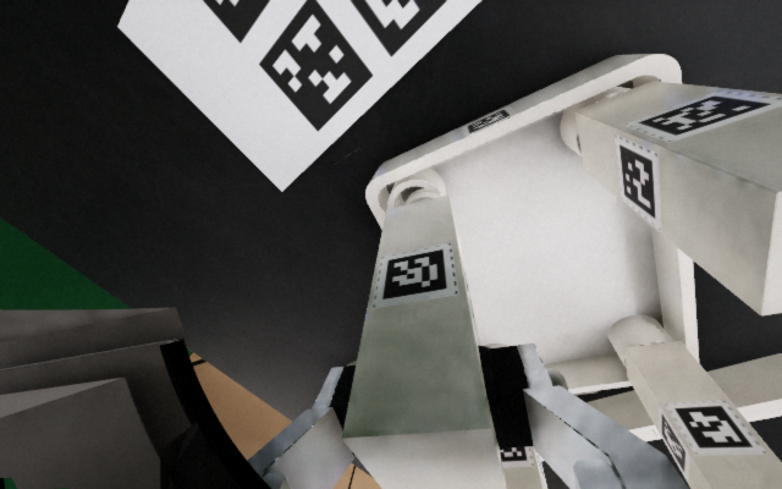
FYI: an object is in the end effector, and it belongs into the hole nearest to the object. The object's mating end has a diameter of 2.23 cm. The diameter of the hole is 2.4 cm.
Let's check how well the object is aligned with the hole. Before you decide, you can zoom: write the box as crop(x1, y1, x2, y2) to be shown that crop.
crop(340, 140, 490, 290)
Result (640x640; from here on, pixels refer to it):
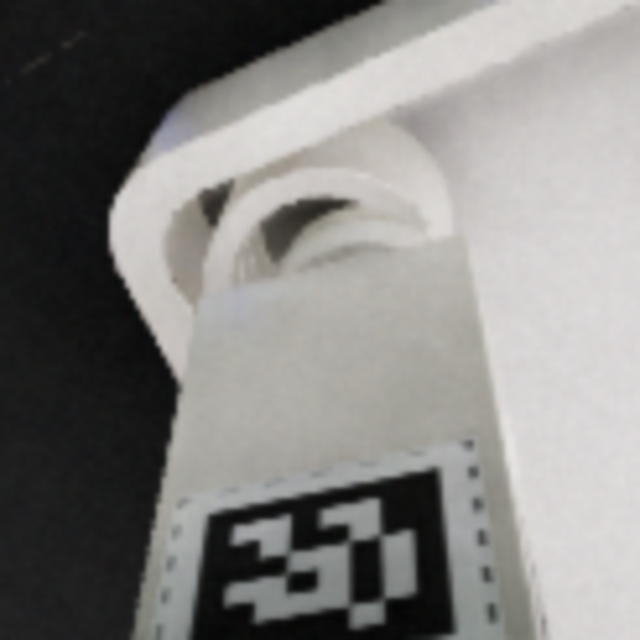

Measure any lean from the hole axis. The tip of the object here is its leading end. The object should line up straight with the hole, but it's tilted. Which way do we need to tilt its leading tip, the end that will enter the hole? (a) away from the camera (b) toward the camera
a

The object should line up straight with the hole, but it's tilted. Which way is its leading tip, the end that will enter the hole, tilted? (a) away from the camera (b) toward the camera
b

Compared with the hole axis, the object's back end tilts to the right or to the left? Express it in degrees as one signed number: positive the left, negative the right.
-4.7

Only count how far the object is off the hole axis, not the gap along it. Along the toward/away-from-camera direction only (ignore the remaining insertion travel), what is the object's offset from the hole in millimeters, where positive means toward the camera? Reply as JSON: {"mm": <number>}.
{"mm": 2.9}

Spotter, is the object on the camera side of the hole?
Yes
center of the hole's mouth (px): (324, 285)
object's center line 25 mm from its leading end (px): (361, 376)
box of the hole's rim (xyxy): [235, 197, 416, 367]
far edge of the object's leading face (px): (346, 342)
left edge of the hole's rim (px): (234, 269)
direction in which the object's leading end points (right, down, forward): [0.08, -0.56, 0.82]
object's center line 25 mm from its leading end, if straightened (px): (345, 363)
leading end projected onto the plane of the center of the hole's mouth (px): (360, 271)
